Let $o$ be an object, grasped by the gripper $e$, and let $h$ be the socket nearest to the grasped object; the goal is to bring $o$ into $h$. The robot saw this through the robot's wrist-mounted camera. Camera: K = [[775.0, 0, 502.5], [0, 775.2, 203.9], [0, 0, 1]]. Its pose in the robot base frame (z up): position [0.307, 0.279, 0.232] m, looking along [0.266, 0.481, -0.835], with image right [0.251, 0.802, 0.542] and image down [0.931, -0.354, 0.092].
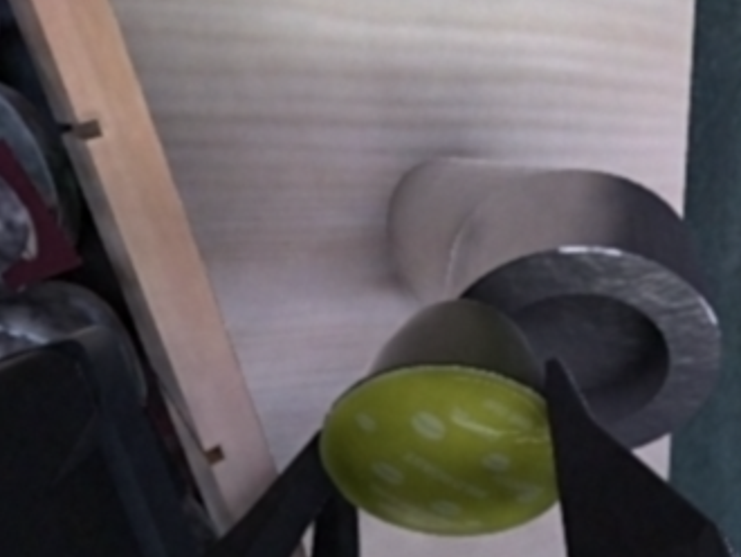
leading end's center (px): (461,342)
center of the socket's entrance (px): (577,364)
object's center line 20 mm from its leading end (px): (454,404)
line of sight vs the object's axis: 44 degrees
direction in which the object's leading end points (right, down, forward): [0.03, -0.55, 0.84]
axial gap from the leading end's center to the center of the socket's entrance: 0.3 mm
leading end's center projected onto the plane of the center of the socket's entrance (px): (461,341)
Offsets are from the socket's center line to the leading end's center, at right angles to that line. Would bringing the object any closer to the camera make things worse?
Yes
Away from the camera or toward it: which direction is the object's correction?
Away from the camera.
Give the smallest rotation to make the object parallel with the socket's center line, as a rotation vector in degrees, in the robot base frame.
[0, -1, -1]
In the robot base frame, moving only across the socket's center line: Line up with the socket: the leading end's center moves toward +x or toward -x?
+x
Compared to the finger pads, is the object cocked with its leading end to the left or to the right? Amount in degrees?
6 degrees right
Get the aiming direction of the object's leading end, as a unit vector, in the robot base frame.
[-0.28, 0.62, -0.73]
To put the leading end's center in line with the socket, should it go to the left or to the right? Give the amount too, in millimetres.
28.8 mm right
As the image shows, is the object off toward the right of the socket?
No
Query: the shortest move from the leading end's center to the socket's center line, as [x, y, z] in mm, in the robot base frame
[13.7, 22.0, 14.0]
